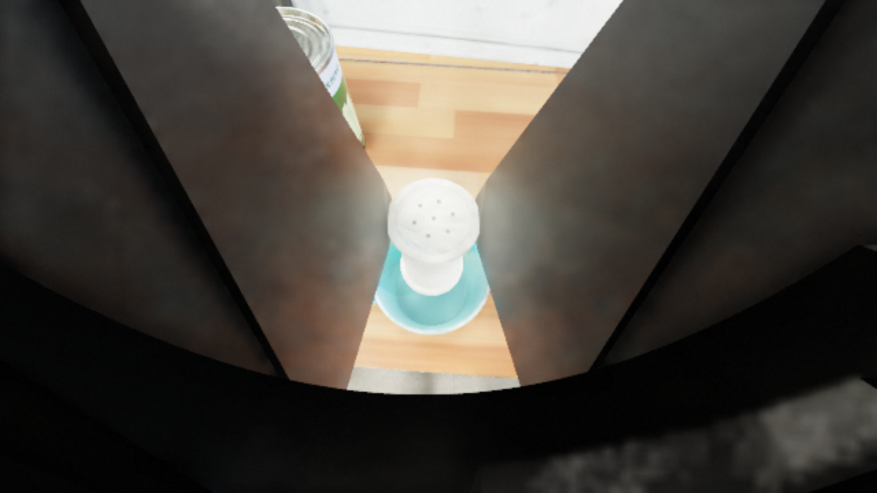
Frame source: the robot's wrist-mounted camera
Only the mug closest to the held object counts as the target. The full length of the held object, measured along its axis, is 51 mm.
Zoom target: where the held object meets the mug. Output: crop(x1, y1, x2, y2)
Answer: crop(320, 150, 540, 370)
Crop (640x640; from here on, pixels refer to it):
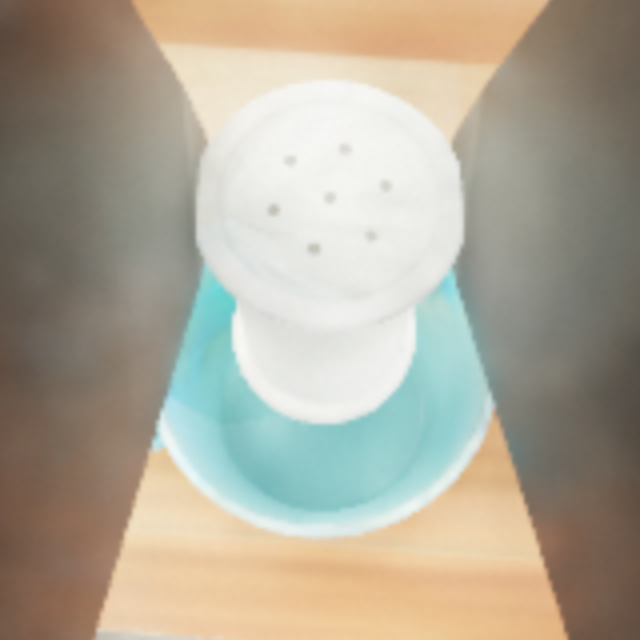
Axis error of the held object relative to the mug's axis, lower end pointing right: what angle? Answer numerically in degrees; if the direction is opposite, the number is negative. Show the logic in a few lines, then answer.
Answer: Lower end at (324, 335)
50 mm back along its center line: (330, 199)
If it were straight, that would be at (320, 192)
The difference has a component of 9.1 px right
At about 9.16 px/mm, that's 9.1 / 9.16 = 1.0 mm
Its upper end leans asin(1.0 / 50) = 1° that way, so its lower end points left
So: -1
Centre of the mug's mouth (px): (323, 352)
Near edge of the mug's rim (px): (327, 525)
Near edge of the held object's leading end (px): (326, 424)
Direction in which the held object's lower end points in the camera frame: [-0.03, 0.36, 0.93]
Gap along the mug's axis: 2.0 mm
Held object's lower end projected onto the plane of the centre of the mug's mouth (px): (324, 339)
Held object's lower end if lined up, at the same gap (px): (323, 349)
